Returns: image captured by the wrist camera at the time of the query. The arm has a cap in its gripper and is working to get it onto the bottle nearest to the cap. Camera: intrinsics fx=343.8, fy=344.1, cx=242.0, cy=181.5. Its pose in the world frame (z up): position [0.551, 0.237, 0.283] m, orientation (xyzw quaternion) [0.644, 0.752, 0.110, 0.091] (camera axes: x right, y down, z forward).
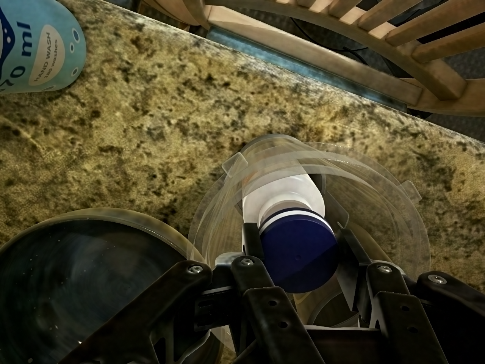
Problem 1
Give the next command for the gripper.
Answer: Move the cap 1.7 mm toward the camera. Then guide it straight on.

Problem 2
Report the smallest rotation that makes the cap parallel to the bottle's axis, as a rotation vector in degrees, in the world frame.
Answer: [0, 0, 0]

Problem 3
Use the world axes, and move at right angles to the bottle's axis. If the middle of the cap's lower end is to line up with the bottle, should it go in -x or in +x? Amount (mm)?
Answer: -x, 1.5 mm

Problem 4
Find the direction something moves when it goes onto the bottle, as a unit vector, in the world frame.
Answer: [0.00, 0.00, -1.00]

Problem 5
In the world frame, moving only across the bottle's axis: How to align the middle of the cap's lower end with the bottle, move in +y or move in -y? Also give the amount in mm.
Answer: -y, 0.7 mm

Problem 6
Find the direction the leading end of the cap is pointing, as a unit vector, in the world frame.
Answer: [-0.01, 0.01, -1.00]

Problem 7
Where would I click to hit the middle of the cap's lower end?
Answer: (294,244)

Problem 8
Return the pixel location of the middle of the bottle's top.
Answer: (288,226)

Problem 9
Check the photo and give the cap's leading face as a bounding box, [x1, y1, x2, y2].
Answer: [254, 207, 334, 279]

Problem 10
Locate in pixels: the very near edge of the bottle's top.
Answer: (280,201)

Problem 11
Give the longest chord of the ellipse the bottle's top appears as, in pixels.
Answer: 58 px

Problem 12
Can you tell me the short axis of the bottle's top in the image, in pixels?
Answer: 52 px

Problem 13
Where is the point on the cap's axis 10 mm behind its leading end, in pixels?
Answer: (297,254)

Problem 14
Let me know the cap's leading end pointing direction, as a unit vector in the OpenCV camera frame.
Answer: [0.00, -0.29, 0.96]

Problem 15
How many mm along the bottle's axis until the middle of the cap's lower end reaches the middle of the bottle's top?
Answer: 17.9 mm

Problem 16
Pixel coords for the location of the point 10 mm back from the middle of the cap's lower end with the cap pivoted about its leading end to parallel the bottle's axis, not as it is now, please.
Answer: (297,254)

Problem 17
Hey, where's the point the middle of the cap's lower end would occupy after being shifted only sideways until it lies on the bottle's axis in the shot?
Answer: (293,241)

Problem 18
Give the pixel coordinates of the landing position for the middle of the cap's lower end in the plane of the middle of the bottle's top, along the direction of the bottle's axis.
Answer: (289,229)
